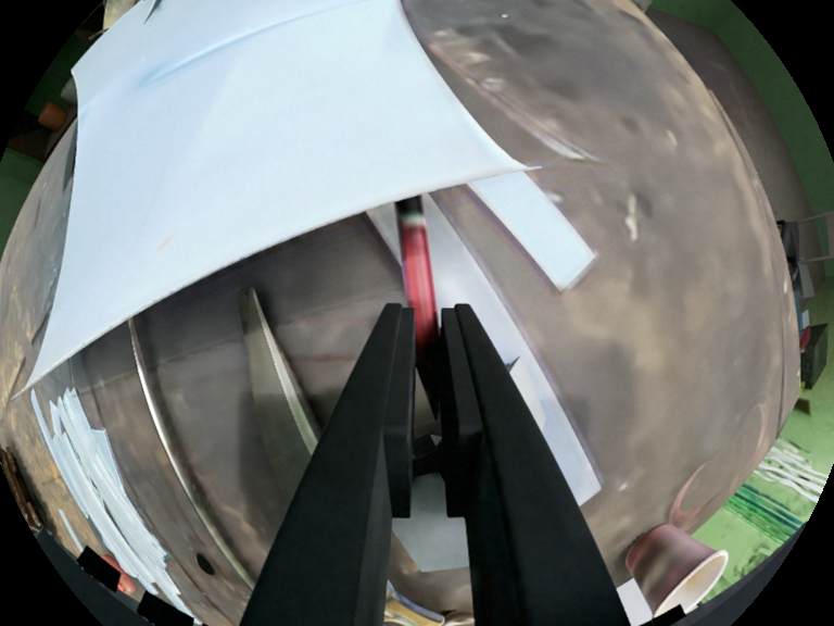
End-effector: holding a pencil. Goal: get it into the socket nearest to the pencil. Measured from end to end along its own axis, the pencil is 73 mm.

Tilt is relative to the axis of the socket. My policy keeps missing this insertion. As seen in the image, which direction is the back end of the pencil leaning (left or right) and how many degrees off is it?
Right, 17 degrees

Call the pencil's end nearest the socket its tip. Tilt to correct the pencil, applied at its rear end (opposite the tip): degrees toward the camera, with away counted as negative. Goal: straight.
-7°

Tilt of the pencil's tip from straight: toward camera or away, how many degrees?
Away, 7°

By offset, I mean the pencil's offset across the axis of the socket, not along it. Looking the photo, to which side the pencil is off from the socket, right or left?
Right

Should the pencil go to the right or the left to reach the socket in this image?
The left

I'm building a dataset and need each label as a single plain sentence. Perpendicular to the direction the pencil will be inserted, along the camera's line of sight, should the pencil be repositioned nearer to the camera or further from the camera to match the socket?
It should be repositioned nearer to the camera.

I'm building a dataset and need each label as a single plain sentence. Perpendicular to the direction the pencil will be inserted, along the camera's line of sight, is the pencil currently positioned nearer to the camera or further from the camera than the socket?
It is positioned further from the camera.
